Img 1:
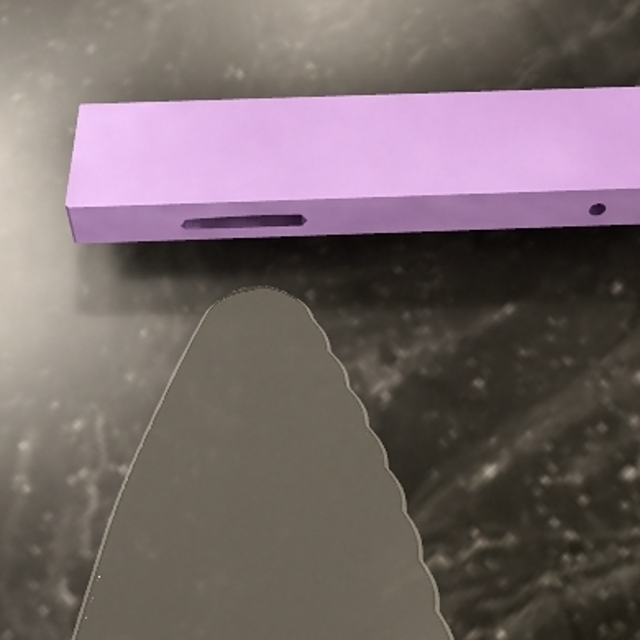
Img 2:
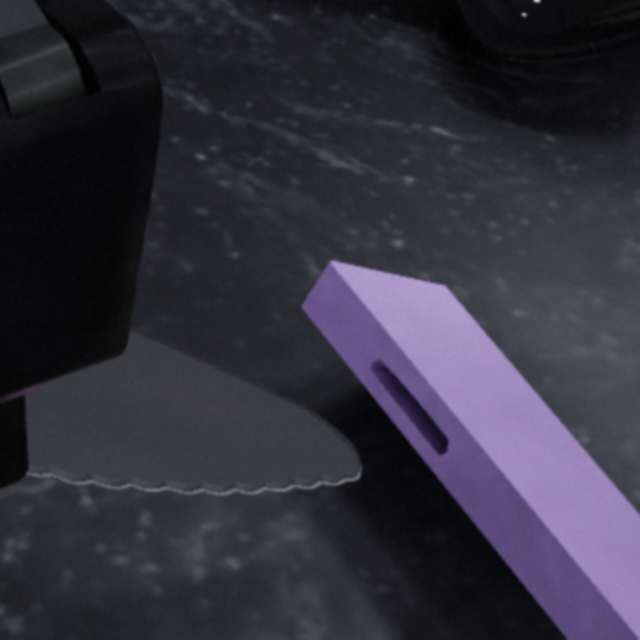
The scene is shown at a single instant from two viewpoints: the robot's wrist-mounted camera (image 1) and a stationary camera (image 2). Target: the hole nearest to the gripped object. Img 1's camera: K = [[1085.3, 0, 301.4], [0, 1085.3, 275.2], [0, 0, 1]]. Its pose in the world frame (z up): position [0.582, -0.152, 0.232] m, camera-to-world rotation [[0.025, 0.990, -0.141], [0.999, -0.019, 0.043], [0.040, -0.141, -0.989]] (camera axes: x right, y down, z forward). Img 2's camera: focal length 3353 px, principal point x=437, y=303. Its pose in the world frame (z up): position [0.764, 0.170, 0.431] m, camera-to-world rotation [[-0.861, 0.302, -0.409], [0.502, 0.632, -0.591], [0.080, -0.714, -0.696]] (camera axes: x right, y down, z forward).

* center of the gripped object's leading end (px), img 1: x=256, y=284
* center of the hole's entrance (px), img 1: x=243, y=221
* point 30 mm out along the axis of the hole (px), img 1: x=245, y=344
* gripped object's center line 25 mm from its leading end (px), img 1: x=258, y=391
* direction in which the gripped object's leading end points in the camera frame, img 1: [-0.04, -0.75, 0.66]
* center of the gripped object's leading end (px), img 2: x=353, y=446
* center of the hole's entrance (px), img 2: x=409, y=405
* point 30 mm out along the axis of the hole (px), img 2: x=283, y=382
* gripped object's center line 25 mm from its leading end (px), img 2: x=245, y=428
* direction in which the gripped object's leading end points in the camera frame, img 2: [0.68, 0.14, 0.72]
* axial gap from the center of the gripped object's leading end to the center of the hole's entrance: 8.7 mm
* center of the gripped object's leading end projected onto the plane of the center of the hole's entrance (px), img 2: x=389, y=452
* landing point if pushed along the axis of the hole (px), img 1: x=256, y=251

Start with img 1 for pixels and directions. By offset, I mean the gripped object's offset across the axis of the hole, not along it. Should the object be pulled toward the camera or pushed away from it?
pulled

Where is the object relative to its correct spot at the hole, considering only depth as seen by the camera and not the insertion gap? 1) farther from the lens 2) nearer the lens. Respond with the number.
1

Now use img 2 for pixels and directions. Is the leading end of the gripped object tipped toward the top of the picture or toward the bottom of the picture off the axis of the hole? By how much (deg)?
0°

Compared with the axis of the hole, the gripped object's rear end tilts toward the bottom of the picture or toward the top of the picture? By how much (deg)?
0°

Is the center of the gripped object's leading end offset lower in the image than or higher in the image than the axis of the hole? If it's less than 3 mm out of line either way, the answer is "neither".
lower
